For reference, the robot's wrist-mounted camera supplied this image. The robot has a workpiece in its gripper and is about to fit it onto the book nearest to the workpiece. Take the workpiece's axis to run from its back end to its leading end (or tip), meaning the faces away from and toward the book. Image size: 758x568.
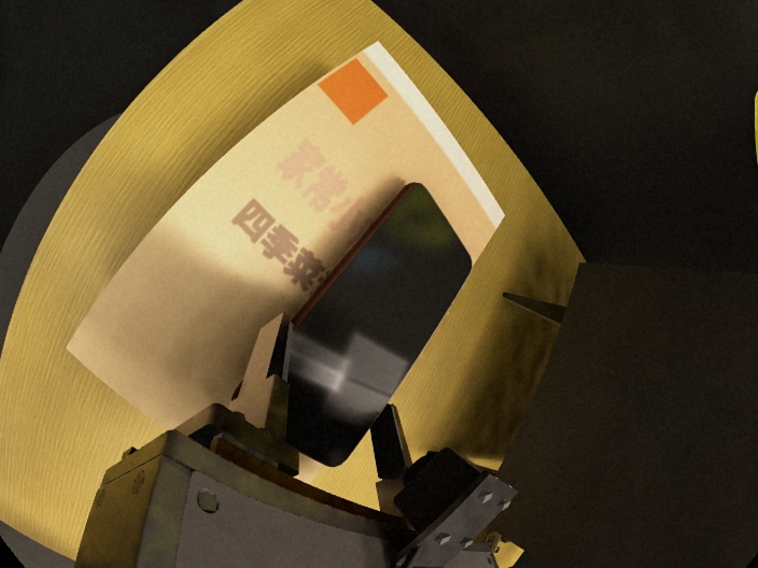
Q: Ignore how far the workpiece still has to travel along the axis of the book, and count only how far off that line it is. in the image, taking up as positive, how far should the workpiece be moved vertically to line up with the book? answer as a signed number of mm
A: +21.8 mm
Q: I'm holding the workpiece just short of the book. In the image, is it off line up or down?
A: down
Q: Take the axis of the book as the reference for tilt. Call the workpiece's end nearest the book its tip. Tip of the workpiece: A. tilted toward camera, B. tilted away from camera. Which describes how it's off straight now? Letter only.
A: A
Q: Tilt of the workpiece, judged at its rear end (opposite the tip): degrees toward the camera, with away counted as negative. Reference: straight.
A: -5°
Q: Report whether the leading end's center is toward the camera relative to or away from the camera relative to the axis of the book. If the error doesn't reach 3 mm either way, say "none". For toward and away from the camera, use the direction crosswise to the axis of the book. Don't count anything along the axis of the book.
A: Away
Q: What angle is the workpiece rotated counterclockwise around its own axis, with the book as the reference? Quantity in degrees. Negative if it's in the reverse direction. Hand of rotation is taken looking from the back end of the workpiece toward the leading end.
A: -2
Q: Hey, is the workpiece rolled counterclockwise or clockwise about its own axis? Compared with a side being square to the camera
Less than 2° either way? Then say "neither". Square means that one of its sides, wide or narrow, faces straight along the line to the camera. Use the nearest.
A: Clockwise
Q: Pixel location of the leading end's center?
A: (370, 321)
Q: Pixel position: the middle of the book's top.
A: (329, 266)
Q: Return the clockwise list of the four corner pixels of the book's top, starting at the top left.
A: (64, 348), (378, 39), (504, 215), (297, 496)
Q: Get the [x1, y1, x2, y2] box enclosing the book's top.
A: [64, 39, 504, 496]
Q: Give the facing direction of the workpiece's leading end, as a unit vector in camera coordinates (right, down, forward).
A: [-0.60, 0.00, 0.80]
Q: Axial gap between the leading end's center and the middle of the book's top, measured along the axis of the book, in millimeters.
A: 21.9 mm
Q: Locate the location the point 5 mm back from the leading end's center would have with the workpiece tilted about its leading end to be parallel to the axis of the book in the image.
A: (374, 323)
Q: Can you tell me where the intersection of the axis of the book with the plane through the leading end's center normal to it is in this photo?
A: (344, 269)
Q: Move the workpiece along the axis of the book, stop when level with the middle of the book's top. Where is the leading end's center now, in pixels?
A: (352, 314)
